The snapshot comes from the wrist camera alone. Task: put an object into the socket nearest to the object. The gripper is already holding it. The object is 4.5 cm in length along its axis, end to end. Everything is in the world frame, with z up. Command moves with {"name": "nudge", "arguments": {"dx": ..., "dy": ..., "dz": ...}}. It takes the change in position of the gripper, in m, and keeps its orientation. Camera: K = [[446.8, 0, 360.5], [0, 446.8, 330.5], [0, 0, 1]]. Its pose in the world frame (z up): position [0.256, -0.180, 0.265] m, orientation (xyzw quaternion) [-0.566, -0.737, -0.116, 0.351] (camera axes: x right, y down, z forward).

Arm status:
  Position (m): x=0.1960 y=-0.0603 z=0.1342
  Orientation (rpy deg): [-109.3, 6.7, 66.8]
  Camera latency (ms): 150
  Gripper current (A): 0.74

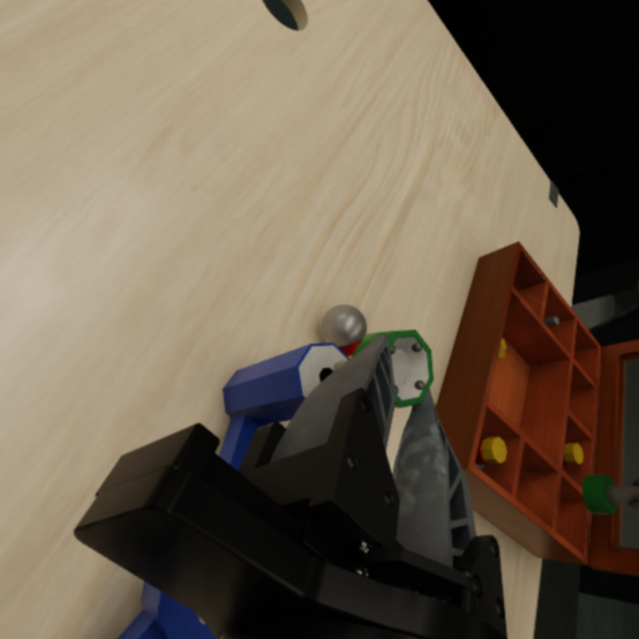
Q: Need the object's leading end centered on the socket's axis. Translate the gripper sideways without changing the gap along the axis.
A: {"name": "nudge", "arguments": {"dx": 0.0000, "dy": 0.0068, "dz": 0.0000}}

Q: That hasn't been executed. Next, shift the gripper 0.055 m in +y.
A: {"name": "nudge", "arguments": {"dx": 0.0000, "dy": 0.0550, "dz": 0.0000}}
